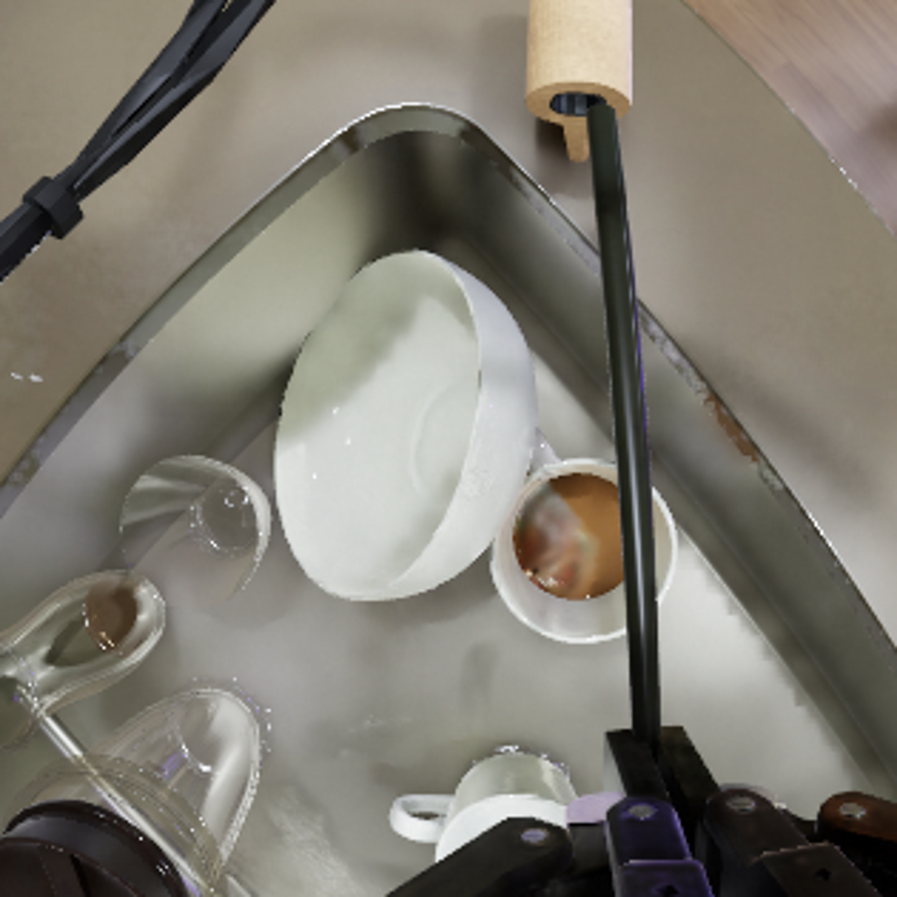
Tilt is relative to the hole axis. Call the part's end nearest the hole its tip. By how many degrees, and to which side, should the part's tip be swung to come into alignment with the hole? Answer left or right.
5.1 degrees, right

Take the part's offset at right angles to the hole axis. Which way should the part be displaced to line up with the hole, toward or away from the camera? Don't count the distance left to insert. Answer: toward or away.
away

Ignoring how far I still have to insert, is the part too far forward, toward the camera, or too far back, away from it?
It's too far forward.

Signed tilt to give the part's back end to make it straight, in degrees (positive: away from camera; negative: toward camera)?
+13.0°

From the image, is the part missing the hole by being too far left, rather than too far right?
No

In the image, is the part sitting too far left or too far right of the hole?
Right
